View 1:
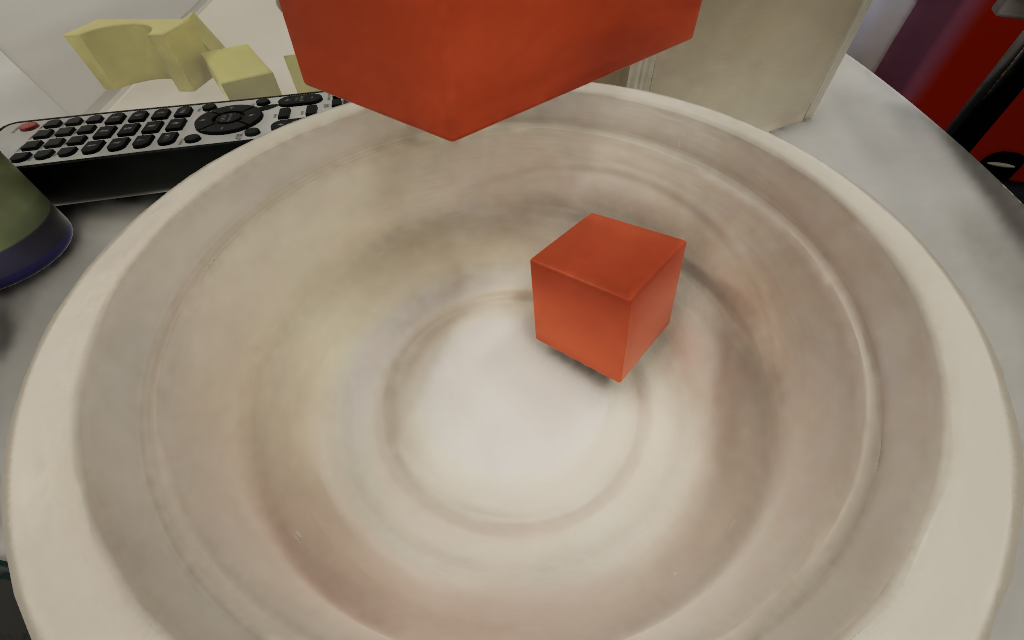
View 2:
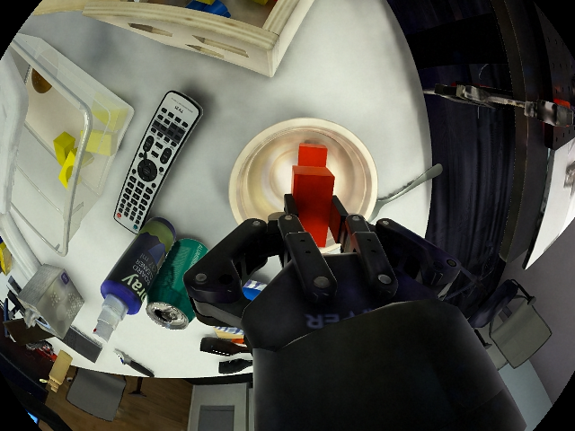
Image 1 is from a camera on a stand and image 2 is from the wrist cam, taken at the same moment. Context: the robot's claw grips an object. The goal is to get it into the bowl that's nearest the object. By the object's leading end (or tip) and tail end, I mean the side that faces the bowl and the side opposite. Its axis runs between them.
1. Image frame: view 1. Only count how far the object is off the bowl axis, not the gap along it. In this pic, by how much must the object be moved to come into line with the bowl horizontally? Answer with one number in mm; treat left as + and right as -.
+3.3 mm
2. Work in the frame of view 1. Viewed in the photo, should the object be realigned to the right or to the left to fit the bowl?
Left
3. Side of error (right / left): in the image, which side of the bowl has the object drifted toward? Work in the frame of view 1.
Right
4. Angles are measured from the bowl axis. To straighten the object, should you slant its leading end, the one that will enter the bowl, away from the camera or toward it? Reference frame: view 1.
away
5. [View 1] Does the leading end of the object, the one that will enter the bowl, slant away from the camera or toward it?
toward
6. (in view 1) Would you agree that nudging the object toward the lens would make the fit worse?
No
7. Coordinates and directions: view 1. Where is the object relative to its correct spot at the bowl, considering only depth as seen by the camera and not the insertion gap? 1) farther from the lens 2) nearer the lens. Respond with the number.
1
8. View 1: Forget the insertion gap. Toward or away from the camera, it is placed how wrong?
Too far away from the camera
